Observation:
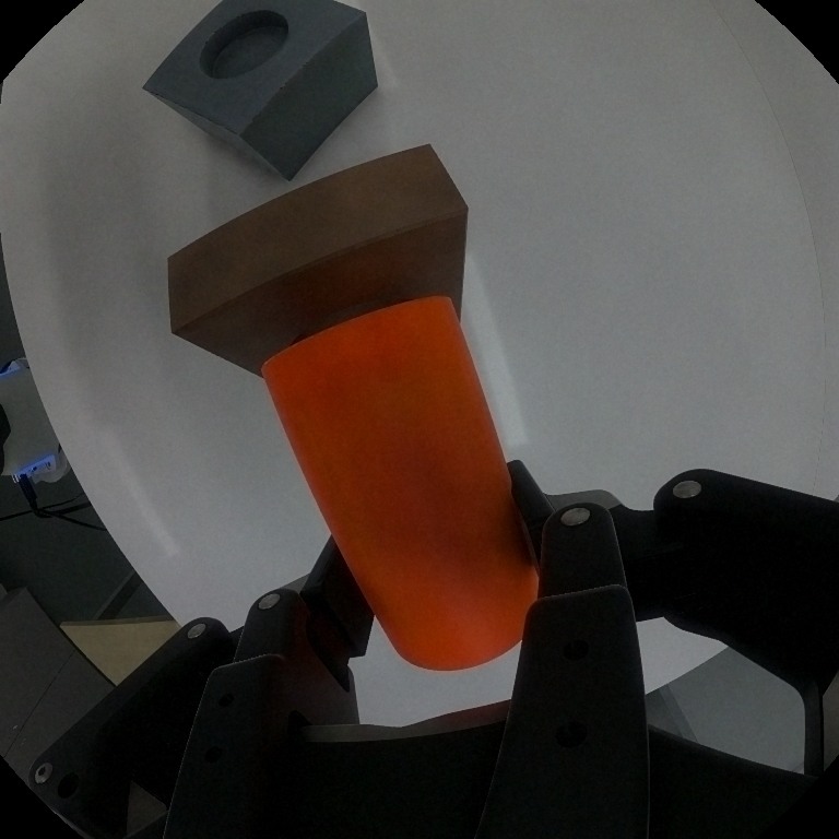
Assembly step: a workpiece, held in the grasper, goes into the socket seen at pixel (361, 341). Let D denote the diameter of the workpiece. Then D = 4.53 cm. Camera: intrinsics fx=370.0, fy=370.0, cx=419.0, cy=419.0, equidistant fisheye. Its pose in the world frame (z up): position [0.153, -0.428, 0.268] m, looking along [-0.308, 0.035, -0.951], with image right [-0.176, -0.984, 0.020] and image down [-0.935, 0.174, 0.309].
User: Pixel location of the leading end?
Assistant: (355, 332)
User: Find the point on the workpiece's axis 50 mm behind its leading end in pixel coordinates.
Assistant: (429, 525)
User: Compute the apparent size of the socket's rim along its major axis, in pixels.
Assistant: 155 px
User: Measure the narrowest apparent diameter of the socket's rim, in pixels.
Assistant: 60 px
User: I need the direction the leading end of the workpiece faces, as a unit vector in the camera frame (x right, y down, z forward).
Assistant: [-0.34, -0.92, -0.18]
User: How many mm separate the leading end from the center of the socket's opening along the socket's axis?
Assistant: 9.0 mm
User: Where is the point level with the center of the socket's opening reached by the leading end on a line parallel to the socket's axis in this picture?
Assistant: (344, 299)
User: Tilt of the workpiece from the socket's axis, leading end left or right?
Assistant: Left
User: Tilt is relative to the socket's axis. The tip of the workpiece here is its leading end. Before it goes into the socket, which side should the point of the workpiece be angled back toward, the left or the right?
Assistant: It should be angled back toward the right.
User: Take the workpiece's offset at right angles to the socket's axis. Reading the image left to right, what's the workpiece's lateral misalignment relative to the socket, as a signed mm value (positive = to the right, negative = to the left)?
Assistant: -0.8 mm
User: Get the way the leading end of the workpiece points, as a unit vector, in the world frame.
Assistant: [0.98, 0.17, -0.12]
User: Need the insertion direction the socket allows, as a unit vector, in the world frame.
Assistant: [0.89, 0.17, -0.43]
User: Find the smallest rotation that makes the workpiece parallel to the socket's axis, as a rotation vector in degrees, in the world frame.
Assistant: [-3, 18, 1]
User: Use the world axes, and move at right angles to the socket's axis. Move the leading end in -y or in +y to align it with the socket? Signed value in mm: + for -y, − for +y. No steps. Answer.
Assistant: -2.0
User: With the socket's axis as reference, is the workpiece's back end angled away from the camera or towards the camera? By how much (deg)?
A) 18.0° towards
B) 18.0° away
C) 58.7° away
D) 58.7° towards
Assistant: B
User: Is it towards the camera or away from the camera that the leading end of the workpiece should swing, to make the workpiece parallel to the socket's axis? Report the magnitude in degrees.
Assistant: Away, 18.0°
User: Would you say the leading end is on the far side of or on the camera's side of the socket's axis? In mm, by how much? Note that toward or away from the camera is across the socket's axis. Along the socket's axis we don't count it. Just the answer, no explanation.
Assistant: Camera's side, 28.0 mm
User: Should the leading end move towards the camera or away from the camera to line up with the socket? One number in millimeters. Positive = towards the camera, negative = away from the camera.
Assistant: -28.0
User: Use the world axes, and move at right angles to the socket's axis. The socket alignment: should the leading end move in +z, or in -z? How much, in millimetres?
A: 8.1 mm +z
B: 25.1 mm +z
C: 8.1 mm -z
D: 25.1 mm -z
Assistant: D
